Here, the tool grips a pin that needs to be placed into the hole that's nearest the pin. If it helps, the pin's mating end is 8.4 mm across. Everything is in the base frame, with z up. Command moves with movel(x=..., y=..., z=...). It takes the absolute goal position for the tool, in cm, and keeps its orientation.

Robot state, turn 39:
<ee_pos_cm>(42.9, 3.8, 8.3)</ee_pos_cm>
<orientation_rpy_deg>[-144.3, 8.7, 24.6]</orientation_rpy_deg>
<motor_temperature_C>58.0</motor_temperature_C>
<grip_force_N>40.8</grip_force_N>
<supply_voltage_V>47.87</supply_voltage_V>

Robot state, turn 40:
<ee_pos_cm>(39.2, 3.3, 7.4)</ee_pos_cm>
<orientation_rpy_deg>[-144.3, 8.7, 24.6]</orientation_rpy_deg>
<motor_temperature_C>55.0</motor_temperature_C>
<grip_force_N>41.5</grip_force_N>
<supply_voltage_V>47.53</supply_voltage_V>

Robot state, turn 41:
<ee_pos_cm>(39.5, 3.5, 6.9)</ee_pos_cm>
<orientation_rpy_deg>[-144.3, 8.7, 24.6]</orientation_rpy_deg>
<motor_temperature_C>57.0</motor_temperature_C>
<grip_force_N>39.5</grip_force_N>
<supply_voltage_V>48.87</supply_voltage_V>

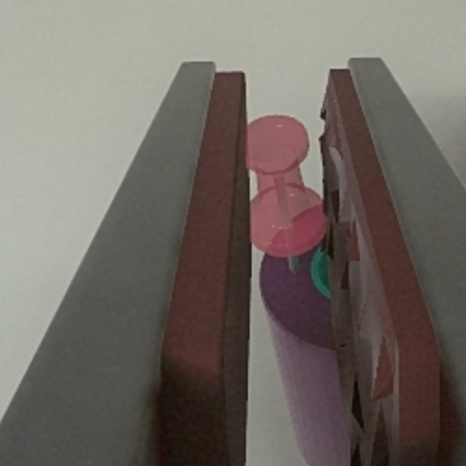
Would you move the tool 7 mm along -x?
movel(x=38.8, y=3.5, z=6.9)
